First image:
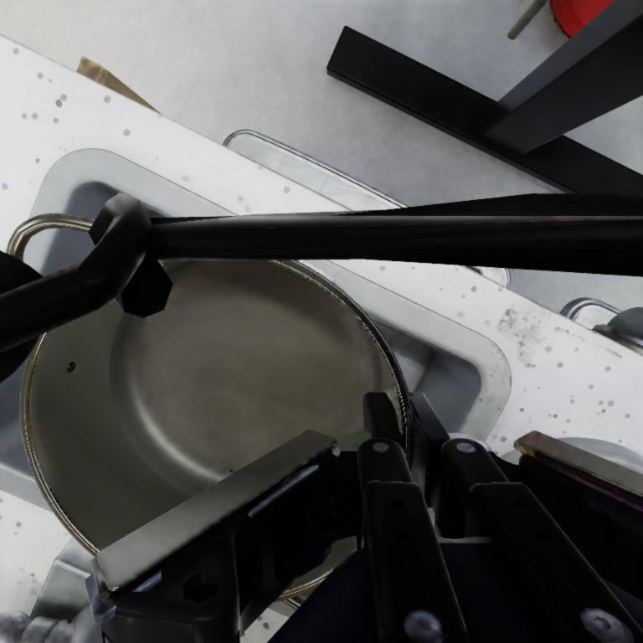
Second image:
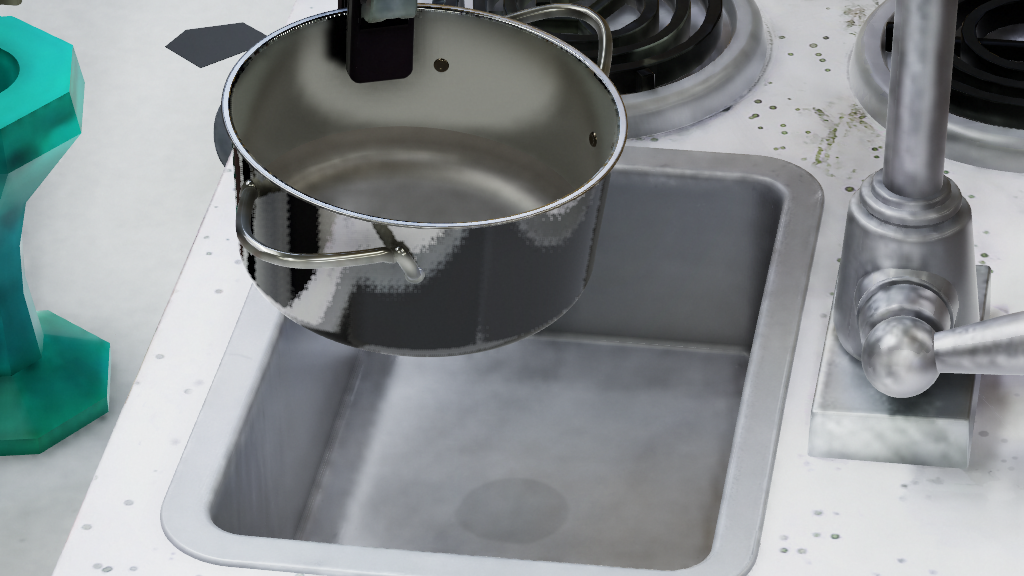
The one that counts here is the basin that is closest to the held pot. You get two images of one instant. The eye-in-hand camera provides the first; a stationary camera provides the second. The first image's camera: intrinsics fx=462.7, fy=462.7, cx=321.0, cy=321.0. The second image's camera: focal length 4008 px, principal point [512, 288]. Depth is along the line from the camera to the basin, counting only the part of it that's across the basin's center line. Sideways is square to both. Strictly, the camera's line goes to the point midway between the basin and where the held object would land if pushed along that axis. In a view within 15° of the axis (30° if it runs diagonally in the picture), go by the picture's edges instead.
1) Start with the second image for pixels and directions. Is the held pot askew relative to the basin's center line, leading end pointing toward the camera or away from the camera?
away
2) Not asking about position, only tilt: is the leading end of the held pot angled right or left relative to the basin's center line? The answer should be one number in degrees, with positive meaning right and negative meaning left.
-5
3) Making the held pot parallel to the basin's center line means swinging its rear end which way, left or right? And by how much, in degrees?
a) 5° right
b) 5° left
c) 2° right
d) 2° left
b
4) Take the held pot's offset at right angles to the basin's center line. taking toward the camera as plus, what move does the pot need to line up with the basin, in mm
+11.5 mm
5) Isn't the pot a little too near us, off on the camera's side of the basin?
No
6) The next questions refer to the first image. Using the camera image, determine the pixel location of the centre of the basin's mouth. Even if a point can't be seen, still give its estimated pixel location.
[225, 412]
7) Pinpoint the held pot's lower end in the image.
[252, 375]
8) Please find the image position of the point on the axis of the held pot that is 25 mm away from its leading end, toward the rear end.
[238, 397]
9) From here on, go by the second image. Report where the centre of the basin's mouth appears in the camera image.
[511, 343]
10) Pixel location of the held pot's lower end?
[414, 264]
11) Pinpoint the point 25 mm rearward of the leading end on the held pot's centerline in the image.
[418, 202]
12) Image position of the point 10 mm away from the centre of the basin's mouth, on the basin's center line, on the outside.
[510, 318]
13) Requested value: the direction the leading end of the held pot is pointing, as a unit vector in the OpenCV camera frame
[-0.07, 0.81, 0.59]
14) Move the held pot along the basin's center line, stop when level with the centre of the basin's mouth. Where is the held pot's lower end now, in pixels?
[417, 327]
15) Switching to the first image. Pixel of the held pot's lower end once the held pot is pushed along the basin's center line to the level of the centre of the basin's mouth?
[260, 362]
